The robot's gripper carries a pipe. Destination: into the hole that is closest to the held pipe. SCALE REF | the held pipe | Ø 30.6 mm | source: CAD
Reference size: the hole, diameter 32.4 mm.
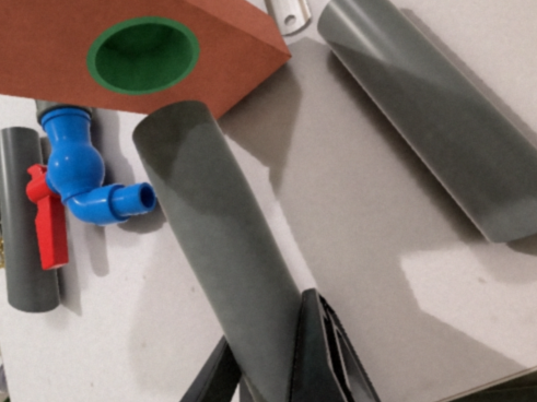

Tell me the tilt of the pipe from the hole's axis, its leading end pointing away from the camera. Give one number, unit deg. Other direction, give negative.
-3
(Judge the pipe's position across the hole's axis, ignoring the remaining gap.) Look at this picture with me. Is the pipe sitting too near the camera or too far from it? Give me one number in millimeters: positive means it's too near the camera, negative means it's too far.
-15.5 mm
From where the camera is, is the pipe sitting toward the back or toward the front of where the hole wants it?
back
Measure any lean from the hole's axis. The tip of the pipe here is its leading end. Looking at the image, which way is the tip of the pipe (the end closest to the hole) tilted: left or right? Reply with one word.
left
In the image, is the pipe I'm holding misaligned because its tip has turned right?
No
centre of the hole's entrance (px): (146, 61)
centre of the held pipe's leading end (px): (171, 124)
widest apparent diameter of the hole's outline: 99 px
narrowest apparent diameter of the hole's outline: 66 px
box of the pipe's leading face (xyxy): [131, 99, 208, 145]
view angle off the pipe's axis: 65°
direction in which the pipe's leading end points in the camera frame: [-0.45, -0.86, 0.23]
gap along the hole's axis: 17.3 mm
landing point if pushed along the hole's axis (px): (158, 86)
